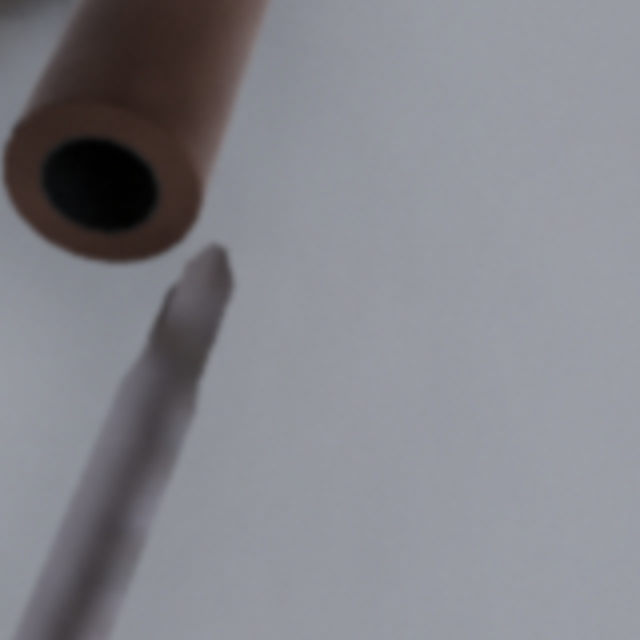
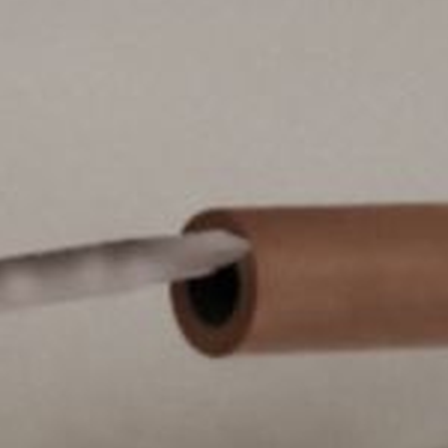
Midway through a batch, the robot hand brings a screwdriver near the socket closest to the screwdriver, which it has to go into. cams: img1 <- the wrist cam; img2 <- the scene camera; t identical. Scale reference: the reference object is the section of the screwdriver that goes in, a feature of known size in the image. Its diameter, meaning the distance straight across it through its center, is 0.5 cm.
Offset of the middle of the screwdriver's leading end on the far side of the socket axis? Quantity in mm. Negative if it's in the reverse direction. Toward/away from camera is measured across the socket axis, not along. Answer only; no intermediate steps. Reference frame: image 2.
-8.3
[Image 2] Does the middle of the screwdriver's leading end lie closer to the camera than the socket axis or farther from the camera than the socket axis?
closer
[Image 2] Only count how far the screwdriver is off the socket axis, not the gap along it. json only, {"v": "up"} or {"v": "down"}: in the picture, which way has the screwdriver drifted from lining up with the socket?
{"v": "up"}
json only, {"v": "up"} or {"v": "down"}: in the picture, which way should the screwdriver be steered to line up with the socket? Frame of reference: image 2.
{"v": "down"}
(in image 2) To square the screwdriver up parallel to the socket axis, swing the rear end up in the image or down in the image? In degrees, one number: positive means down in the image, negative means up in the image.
-6
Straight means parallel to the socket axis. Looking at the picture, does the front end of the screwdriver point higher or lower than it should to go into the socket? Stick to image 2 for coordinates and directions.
higher
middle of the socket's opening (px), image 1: (99, 185)
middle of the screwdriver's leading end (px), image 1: (217, 247)
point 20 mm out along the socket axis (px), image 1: (19, 382)
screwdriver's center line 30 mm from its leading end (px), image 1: (74, 603)
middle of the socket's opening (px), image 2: (213, 283)
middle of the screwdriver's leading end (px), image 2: (247, 246)
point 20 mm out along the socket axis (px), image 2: (41, 289)
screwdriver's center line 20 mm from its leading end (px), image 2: (75, 274)
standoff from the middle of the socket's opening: 2.0 mm
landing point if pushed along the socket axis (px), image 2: (265, 246)
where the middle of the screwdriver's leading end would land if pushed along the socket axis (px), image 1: (223, 229)
